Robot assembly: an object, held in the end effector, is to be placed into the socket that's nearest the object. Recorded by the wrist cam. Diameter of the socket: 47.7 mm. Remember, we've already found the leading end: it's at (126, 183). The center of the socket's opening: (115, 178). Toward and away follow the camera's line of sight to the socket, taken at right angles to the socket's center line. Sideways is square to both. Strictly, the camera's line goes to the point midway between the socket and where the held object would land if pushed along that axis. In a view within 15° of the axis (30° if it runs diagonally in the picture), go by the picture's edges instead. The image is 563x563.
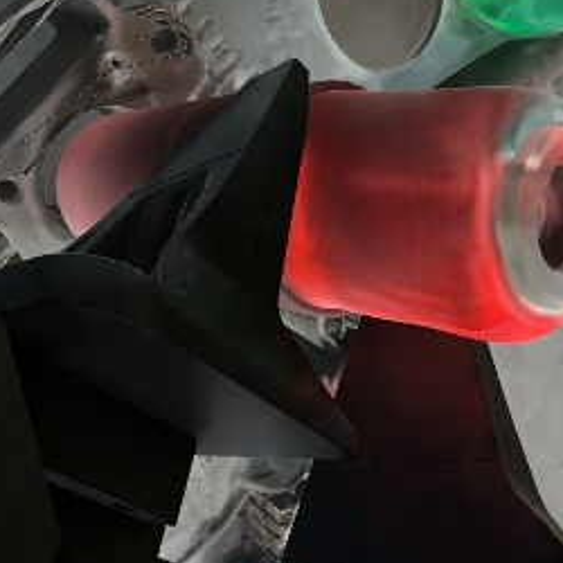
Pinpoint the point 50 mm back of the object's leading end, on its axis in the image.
(212, 189)
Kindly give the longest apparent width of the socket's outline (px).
143 px
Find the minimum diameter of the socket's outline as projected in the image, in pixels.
133 px
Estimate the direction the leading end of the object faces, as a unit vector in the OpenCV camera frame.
[-0.59, 0.02, 0.80]
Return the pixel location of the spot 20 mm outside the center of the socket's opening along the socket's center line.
(136, 188)
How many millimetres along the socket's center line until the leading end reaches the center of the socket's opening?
9.3 mm
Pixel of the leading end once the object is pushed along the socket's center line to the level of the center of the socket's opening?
(117, 179)
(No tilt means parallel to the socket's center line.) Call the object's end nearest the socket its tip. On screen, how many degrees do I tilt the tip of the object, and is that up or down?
10°, up
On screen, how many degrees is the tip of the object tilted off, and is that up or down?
10°, down
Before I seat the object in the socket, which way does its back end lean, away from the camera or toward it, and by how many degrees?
Away from the camera, by 2 degrees.
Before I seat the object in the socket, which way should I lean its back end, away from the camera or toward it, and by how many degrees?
Toward the camera, by 2 degrees.
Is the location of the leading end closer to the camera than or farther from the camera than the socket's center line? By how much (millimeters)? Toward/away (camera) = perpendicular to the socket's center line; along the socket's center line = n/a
Farther, 0.5 mm
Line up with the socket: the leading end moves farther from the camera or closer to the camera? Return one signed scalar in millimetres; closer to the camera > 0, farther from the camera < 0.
0.5
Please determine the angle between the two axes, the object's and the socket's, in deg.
10°
